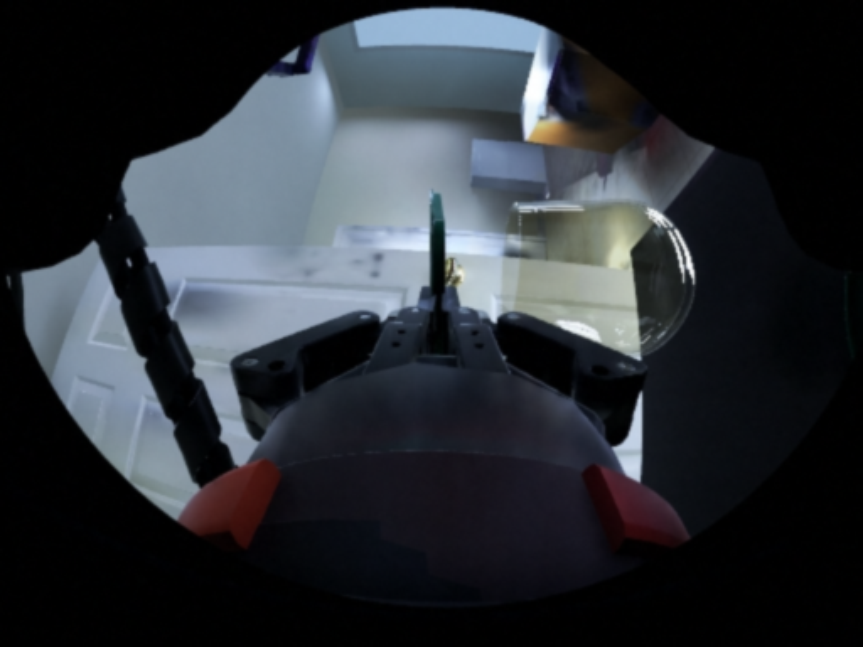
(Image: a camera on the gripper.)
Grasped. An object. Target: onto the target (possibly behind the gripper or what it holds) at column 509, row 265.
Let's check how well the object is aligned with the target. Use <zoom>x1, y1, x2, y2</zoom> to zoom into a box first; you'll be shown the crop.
<zoom>330, 190, 650, 510</zoom>
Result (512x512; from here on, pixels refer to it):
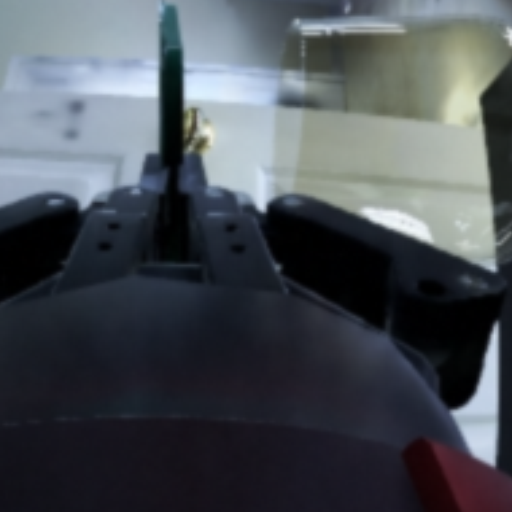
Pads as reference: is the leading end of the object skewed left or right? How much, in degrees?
Can't tell exactly from this view: probably between 71 deg right and 106 deg right. I'd look again from closer, or from another side.
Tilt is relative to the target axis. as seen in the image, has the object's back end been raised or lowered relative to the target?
it's been lowered.
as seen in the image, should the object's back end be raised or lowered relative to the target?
it should be raised.
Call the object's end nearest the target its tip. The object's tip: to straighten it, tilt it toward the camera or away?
Toward, by 4°.
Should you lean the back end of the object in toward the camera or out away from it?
away
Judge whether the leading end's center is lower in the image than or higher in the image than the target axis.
lower
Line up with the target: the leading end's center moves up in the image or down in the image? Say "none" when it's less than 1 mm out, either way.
up
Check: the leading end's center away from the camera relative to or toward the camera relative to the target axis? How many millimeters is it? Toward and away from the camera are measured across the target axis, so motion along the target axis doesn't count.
Hard to tell from this view: probably between 2 mm toward and 25 mm away. A closer look or another angle would help.
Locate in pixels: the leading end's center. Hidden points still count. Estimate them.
(177, 138)
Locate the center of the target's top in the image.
(286, 119)
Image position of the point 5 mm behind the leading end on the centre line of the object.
(163, 138)
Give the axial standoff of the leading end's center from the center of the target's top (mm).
37 mm
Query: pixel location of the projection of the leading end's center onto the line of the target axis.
(178, 111)
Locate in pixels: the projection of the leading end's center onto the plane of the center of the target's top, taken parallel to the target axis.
(281, 146)
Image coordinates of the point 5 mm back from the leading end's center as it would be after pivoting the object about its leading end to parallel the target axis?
(163, 138)
